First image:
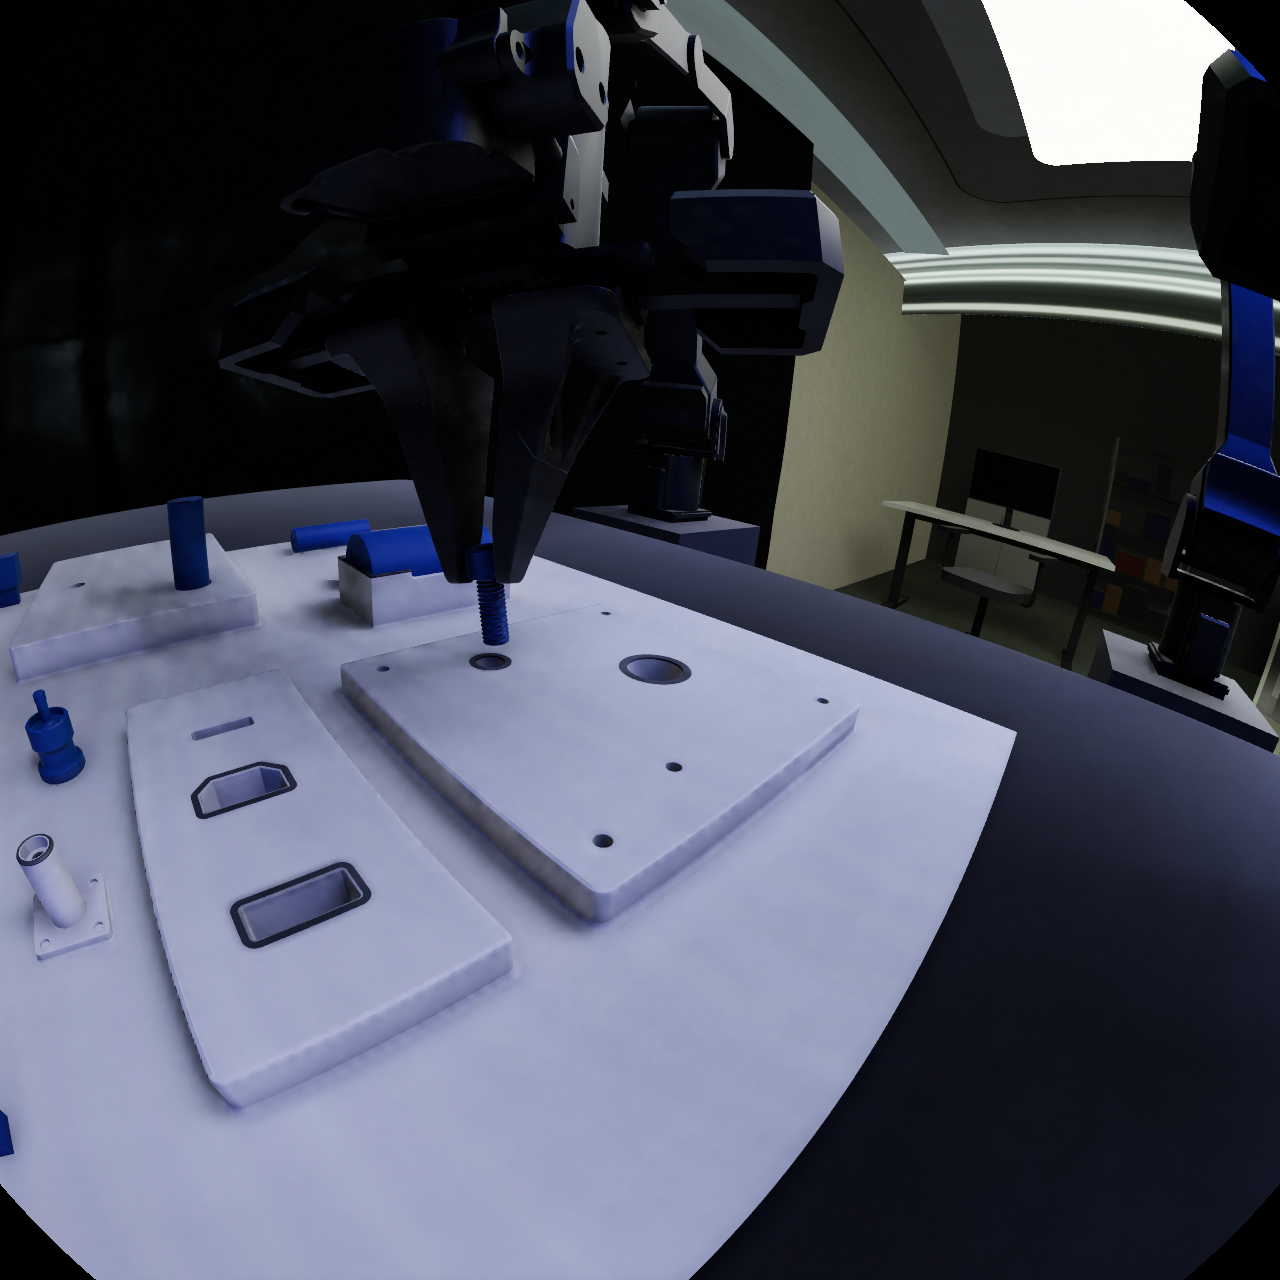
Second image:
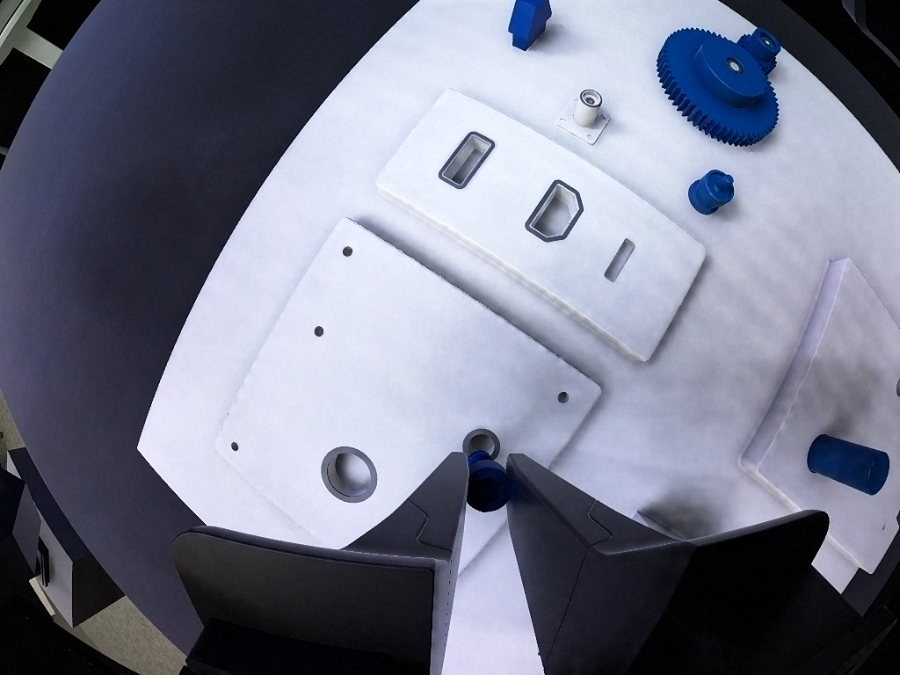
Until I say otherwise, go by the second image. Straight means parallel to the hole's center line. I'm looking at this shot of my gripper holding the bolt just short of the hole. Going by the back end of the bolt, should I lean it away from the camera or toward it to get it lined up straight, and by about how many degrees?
Away from the camera, 3°
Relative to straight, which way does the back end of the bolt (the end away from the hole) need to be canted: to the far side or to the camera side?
Far side
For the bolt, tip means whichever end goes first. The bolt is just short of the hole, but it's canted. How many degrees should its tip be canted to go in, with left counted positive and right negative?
-6°
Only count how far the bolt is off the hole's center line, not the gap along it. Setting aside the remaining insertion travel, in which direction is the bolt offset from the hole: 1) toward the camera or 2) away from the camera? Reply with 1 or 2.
2
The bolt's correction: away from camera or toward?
Toward the camera.
